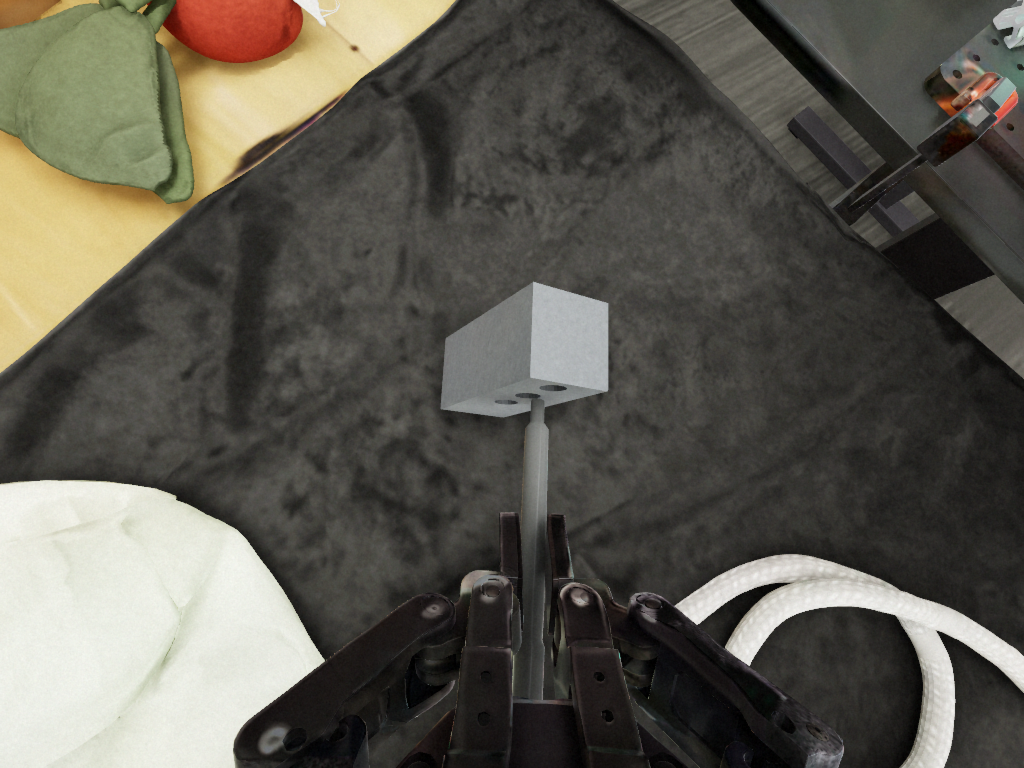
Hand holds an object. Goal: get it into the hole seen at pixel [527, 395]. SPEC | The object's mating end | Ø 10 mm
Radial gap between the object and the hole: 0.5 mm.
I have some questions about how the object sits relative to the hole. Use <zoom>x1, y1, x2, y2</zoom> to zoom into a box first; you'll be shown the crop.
<zoom>500, 370, 600, 470</zoom>
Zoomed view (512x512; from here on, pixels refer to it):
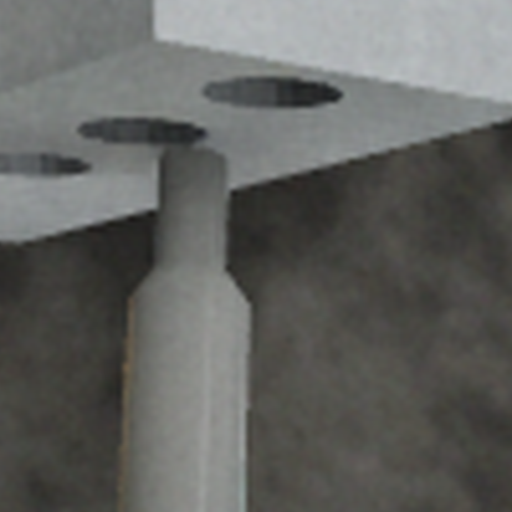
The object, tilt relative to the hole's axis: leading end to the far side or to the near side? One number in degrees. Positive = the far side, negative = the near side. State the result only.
14
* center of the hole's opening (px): [142, 131]
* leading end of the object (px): [193, 162]
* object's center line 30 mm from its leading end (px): [181, 499]
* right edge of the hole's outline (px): [208, 134]
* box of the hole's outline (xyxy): [76, 117, 208, 145]
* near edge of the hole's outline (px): [142, 117]
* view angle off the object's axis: 65 degrees
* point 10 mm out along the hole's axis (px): [138, 250]
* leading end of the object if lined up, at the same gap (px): [141, 147]
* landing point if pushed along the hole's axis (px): [194, 147]
